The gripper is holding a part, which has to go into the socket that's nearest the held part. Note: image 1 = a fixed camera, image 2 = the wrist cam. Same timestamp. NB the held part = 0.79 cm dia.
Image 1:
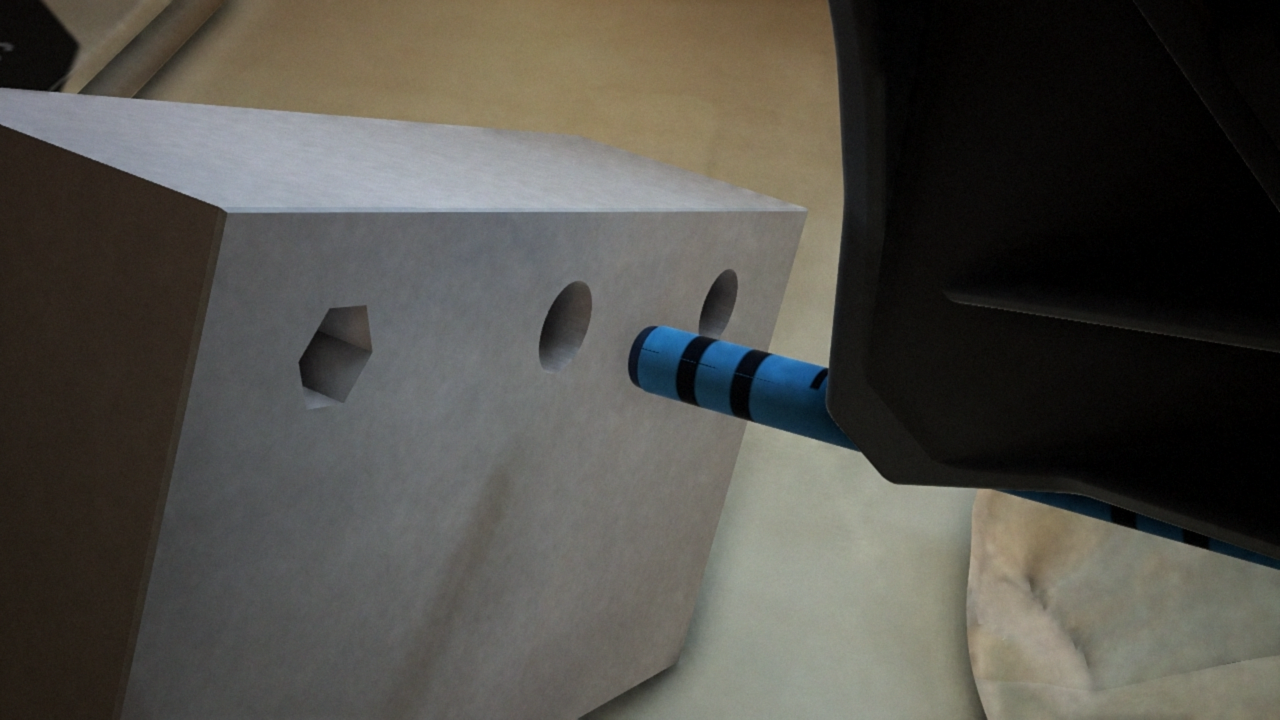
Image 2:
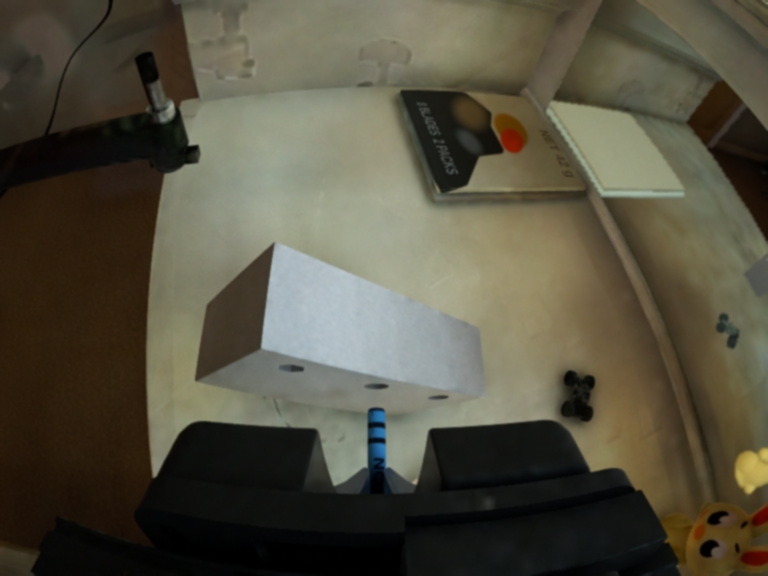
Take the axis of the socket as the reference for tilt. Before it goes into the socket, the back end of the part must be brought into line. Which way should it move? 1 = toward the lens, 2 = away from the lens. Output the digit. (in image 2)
2
